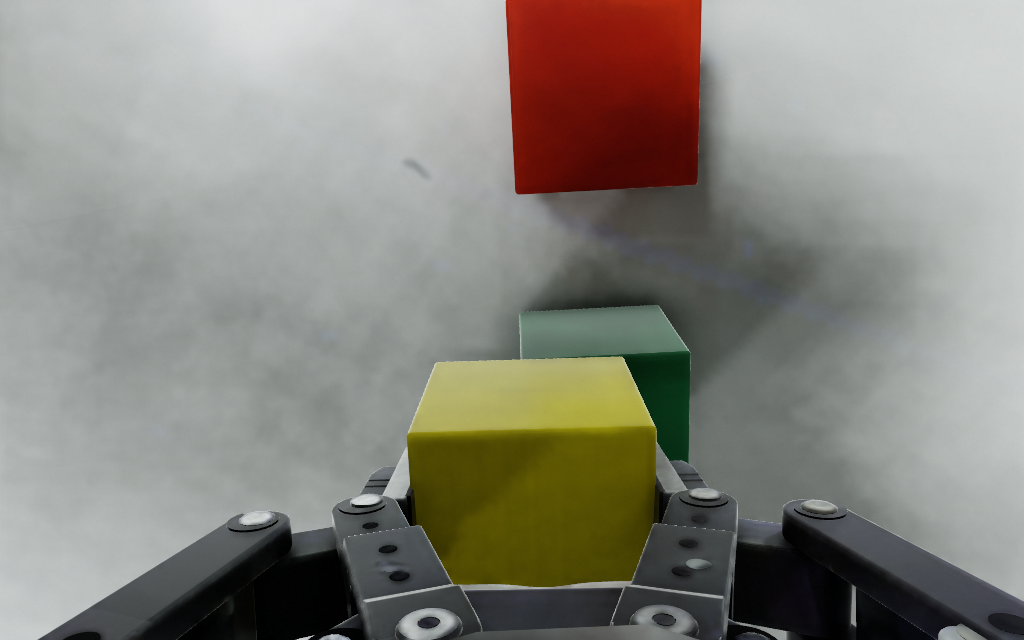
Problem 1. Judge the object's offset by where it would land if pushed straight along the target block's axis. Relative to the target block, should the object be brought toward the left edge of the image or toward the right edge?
It should be brought toward the right edge.
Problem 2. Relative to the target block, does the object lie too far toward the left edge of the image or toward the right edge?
It lies too far toward the left edge.
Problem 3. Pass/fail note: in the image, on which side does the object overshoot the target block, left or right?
Left
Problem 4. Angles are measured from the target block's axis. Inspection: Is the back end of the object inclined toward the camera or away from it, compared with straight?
The back end is inclined 4° toward the camera.
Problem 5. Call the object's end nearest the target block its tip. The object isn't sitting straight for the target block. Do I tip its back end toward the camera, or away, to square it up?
Away
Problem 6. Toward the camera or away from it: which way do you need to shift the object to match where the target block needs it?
Away
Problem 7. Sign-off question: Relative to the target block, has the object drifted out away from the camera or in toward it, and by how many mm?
In toward the camera, 11 mm
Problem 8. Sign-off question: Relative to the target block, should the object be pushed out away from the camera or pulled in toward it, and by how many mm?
Out away from the camera, 11 mm
